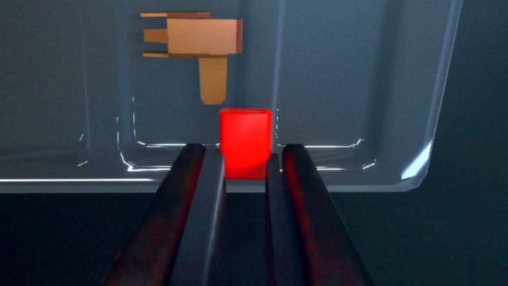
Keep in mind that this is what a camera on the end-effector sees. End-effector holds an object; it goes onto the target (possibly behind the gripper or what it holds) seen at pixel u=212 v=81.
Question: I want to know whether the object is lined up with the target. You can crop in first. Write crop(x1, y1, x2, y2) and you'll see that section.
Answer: crop(150, 40, 350, 240)
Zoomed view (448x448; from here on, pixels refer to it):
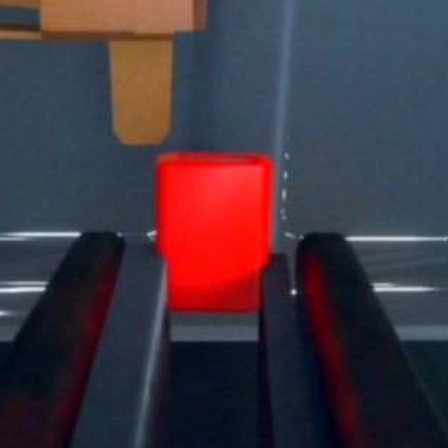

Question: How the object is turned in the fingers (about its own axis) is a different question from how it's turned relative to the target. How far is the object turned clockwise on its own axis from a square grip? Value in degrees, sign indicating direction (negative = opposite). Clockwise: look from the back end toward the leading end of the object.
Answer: 1

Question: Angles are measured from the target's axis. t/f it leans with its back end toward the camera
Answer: true

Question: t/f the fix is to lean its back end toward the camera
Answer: false

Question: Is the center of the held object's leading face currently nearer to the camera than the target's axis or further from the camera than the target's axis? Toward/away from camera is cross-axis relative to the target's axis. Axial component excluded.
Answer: further

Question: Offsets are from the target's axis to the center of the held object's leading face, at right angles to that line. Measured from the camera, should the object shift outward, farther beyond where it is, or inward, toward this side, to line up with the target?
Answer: Inward

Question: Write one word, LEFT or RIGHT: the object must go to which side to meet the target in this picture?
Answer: LEFT

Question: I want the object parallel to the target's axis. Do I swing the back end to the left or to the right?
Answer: right

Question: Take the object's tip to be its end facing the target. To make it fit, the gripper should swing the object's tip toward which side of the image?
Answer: Left

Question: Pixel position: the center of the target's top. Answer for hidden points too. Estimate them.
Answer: [140, 93]

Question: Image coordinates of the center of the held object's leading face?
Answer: [212, 223]

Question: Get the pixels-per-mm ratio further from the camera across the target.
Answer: 13.4

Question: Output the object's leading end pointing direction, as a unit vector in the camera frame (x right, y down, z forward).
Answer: [0.00, -0.30, 0.95]

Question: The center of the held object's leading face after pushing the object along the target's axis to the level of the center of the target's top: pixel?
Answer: [206, 206]
